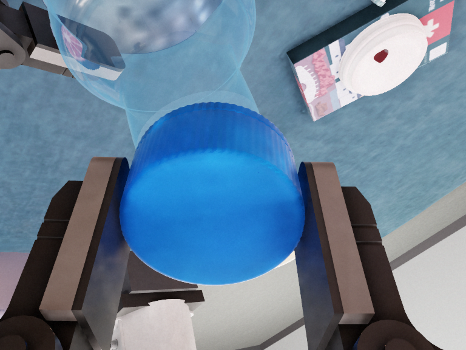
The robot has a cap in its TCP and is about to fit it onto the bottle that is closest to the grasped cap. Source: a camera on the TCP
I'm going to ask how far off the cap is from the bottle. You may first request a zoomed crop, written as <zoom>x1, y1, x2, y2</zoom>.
<zoom>50, 30, 320, 300</zoom>
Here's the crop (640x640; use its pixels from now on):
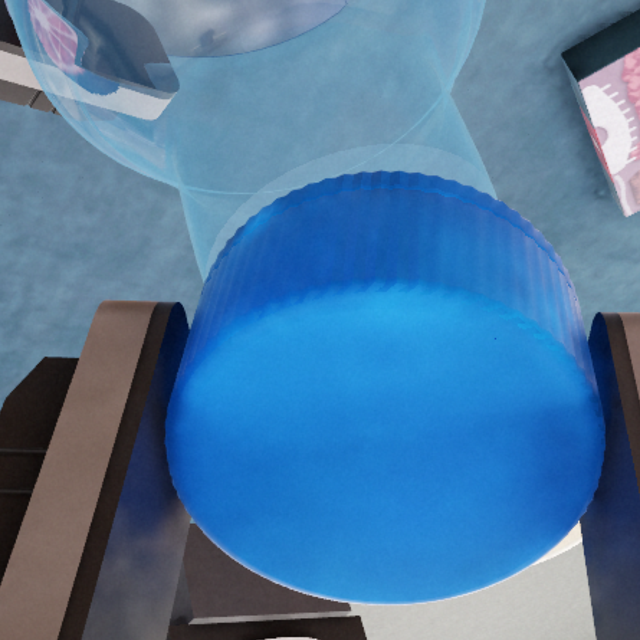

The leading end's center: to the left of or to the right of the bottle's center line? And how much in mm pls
0.3 mm right

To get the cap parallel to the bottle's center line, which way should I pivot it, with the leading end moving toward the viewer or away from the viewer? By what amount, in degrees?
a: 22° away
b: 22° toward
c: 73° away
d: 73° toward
b

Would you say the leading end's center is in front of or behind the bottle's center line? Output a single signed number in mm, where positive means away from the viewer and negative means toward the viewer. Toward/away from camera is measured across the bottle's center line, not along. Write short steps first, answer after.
Leading end at (390,340), bottle at (358,259)
Gap along the axis ≈ 10.0 mm
Pushed straight on, it lands at (365,271)
Its miss has a component of 13.2 px away from the viewer
Scale that way ≈ 5.55 px/mm
Offset = 13.2 / 5.55 = 2.4 mm
Answer: +2.4

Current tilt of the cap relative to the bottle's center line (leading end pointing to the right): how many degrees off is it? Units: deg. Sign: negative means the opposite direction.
+13

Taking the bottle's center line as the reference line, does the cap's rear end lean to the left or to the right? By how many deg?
13° left
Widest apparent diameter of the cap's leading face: 382 px
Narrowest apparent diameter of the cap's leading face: 305 px
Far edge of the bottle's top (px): (387,338)
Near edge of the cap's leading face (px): (348,171)
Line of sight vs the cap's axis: 37°
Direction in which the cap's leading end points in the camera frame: [-0.02, -0.60, 0.80]
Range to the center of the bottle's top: 10.7 cm
